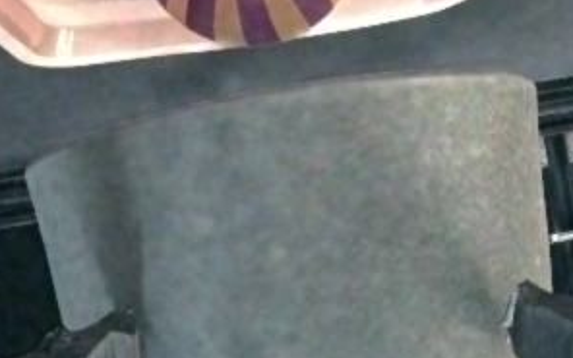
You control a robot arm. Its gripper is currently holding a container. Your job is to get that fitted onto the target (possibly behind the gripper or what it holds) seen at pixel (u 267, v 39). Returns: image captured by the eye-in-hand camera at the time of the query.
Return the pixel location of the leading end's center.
(283,134)

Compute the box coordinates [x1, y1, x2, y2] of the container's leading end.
[26, 64, 532, 180]

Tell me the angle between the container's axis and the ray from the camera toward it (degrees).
81

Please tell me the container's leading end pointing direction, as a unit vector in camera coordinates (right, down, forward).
[-0.16, -0.99, -0.02]

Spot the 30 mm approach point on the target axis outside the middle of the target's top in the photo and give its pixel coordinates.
(288,158)

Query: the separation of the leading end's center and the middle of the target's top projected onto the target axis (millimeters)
24

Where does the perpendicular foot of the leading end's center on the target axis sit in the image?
(283,133)

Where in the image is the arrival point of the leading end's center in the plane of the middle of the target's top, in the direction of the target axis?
(267,41)

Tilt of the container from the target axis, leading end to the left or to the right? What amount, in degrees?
0 degrees

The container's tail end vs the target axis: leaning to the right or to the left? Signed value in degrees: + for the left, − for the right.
0

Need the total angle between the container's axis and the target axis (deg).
0
